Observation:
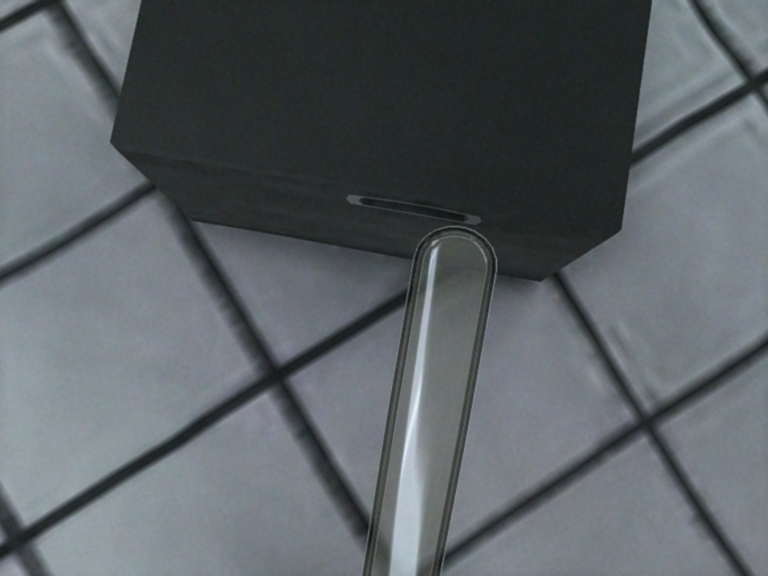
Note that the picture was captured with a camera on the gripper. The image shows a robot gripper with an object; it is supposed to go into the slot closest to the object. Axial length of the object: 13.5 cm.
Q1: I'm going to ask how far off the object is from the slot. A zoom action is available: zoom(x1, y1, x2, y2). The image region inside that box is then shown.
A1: zoom(330, 160, 680, 510)
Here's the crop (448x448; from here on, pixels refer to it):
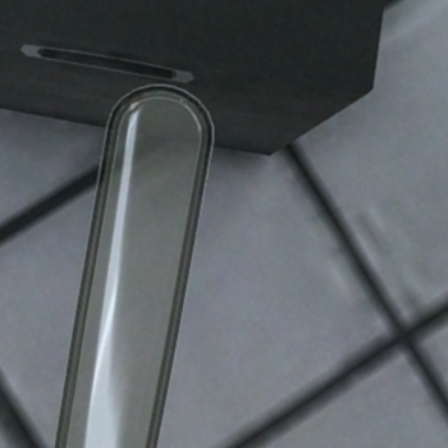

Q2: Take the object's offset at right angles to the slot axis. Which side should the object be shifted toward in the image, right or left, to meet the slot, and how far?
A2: Left, 6.1 mm

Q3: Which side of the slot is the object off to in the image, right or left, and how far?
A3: Right, 6.1 mm

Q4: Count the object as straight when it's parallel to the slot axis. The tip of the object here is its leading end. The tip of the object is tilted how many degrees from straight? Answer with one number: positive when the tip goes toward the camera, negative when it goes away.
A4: +11°

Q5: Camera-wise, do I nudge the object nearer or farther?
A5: nearer

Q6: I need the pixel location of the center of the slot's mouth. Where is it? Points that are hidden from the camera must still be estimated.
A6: x=107, y=63

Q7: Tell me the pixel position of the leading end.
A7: x=168, y=85

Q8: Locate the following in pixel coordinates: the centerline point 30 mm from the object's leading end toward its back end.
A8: x=117, y=384

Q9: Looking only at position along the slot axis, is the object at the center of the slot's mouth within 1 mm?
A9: yes

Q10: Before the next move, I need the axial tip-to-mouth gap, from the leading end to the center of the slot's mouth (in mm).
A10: 0.4 mm

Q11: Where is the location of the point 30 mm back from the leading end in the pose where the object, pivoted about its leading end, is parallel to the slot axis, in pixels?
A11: x=118, y=395

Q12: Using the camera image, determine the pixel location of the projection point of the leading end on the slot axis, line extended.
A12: x=106, y=67

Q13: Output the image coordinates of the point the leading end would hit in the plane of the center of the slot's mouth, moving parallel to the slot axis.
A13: x=169, y=81
